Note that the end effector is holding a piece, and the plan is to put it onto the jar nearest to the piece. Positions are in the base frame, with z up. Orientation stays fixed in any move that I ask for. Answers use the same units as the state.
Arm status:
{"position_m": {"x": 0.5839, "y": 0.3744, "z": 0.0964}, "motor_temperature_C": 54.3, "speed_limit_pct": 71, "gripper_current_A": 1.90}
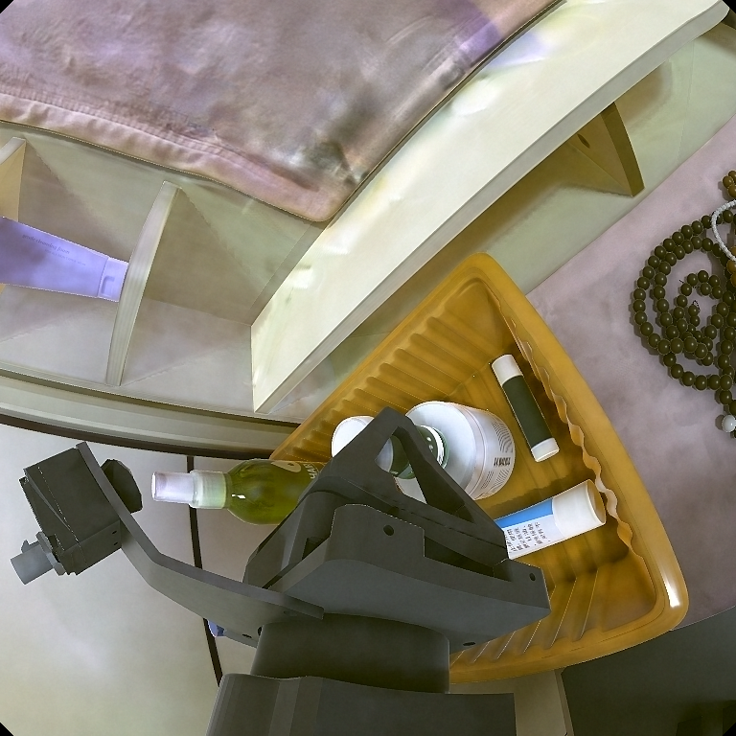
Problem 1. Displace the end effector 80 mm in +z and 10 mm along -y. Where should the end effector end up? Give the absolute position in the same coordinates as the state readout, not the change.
{"x": 0.5839, "y": 0.3644, "z": 0.1764}
